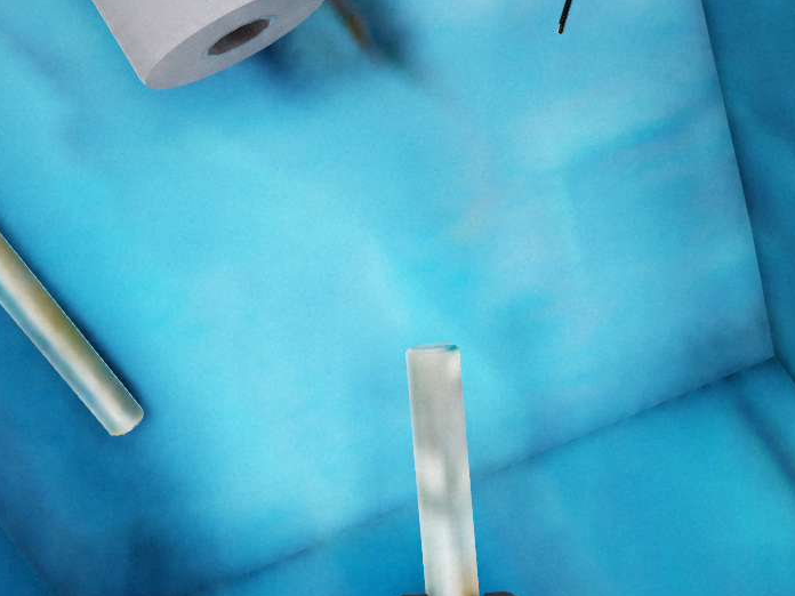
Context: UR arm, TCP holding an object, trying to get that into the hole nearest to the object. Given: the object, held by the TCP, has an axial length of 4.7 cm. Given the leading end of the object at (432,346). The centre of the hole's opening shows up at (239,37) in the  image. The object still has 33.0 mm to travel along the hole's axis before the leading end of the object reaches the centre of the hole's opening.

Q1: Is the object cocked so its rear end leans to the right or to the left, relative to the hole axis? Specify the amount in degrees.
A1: 26 degrees left
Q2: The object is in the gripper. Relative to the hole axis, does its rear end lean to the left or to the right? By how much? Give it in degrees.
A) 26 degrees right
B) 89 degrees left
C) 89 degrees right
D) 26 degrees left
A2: D
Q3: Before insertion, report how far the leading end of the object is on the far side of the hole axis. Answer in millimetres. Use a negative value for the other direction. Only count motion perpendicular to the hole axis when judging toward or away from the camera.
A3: 4.9
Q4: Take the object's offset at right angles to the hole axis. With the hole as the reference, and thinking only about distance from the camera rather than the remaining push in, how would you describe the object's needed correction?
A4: Closer to the camera
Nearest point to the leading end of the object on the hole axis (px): (427,355)
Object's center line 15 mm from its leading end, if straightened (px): (509,477)
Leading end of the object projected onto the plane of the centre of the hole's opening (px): (253,43)
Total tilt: 26 degrees
